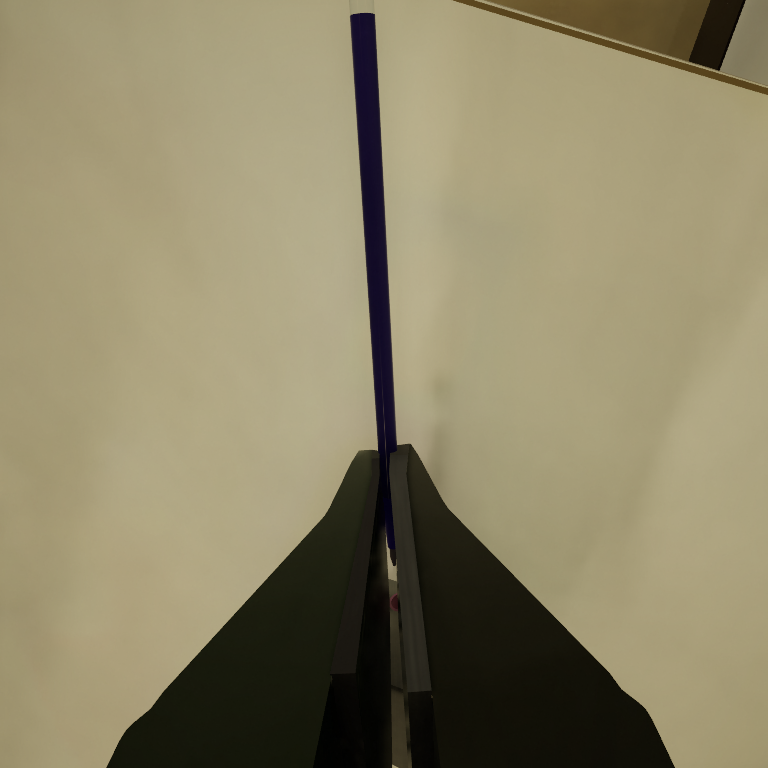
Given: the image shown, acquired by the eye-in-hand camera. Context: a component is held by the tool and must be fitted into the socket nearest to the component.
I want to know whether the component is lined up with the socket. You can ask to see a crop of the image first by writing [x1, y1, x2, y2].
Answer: [320, 460, 490, 630]
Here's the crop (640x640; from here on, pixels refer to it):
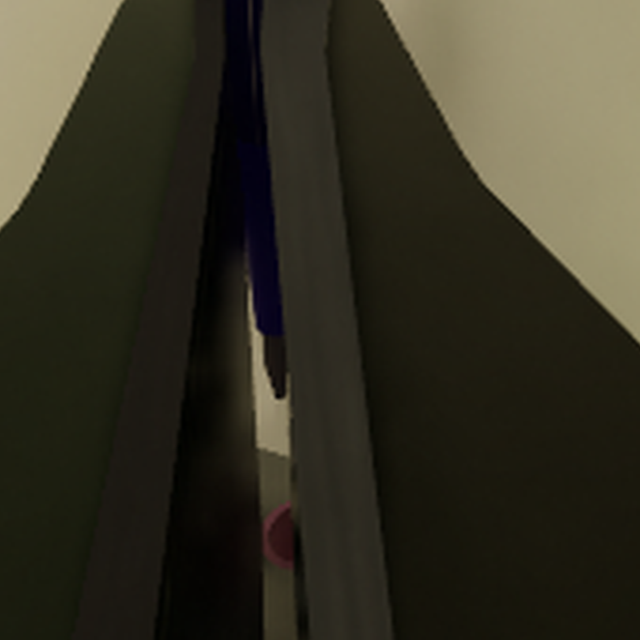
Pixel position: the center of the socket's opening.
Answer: (307, 531)
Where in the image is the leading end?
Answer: (280, 396)
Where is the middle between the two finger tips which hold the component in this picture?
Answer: (269, 147)
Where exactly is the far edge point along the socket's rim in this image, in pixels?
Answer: (300, 502)
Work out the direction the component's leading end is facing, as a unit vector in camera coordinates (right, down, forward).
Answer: [0.05, 0.92, 0.38]
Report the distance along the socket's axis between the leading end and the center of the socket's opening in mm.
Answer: 8 mm
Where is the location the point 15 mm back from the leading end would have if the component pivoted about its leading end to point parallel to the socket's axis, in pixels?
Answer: (232, 201)
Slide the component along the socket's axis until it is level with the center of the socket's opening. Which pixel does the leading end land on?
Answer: (305, 498)
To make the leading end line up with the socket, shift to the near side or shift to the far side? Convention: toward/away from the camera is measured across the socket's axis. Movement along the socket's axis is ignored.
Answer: Near side
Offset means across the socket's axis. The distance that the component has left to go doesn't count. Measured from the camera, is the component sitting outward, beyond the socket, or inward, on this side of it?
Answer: Outward
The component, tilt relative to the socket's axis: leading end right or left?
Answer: Left
